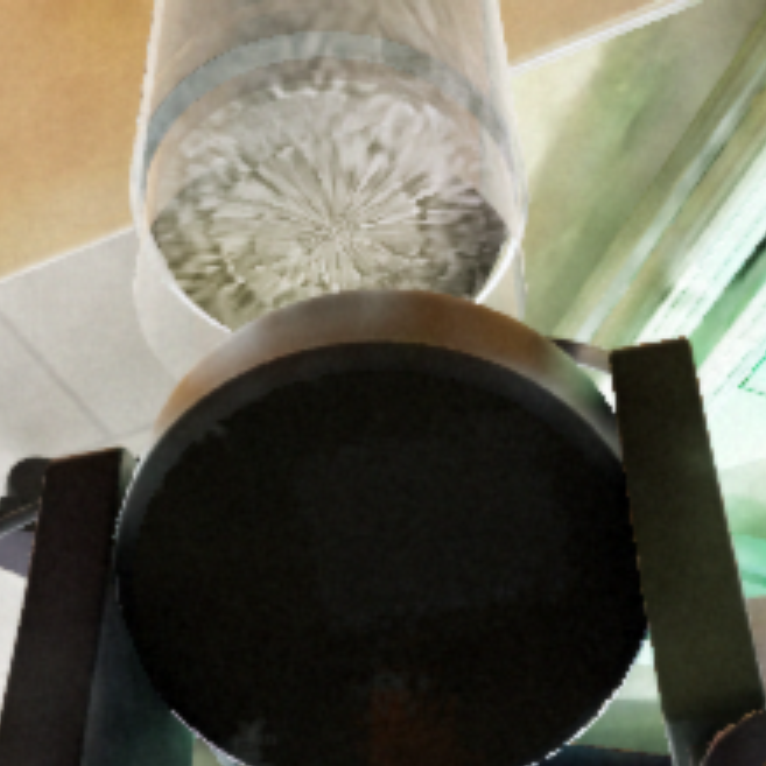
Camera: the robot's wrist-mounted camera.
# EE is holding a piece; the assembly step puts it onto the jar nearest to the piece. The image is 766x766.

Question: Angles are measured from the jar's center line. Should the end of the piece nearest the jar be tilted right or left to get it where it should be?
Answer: left
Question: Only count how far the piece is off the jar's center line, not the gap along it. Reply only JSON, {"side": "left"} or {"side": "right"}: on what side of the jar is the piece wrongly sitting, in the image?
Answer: {"side": "right"}
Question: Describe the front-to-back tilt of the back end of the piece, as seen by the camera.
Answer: Leaning toward the camera
